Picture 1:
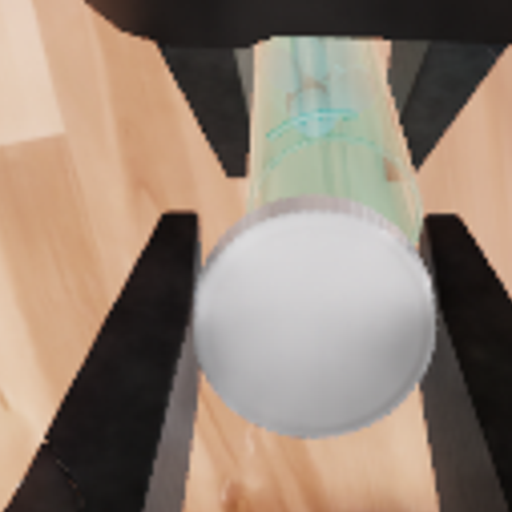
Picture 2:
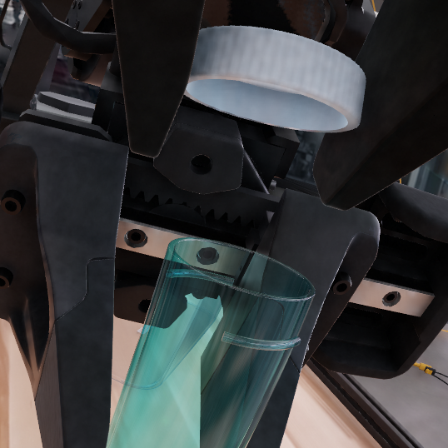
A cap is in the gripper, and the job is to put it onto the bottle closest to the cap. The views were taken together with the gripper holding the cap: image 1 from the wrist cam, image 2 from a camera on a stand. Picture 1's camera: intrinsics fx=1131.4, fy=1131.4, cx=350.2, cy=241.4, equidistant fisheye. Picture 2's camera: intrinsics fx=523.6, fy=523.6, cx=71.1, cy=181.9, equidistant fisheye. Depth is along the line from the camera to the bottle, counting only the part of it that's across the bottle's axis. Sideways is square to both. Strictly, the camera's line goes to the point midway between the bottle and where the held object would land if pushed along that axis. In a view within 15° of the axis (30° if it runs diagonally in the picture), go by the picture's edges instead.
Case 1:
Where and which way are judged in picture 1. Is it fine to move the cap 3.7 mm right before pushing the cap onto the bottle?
No. Tilt the cap's tail end 10° away from the camera, pivoting on its leading end. Then make that move, and slide it straight on.
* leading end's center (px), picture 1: (312, 308)
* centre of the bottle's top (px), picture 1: (334, 218)
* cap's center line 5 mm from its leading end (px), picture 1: (314, 324)
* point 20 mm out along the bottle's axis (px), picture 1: (345, 296)
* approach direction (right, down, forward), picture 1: [-0.07, -0.45, 0.89]
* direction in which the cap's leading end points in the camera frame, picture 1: [-0.06, -0.29, 0.96]
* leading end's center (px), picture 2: (266, 106)
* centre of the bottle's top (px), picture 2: (243, 264)
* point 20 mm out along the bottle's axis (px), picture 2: (285, 131)
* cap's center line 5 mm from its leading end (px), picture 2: (273, 72)
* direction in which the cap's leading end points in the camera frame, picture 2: [-0.24, 0.97, 0.01]
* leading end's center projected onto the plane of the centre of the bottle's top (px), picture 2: (219, 259)
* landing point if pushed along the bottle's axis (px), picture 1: (305, 220)
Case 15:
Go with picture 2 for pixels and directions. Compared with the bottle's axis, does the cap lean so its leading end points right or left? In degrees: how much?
right, 4°
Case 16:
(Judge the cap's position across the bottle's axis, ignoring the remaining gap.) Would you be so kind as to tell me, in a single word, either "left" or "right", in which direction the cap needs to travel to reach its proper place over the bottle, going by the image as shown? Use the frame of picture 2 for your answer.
right
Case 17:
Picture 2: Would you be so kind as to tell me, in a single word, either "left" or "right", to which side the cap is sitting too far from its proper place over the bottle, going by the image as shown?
left
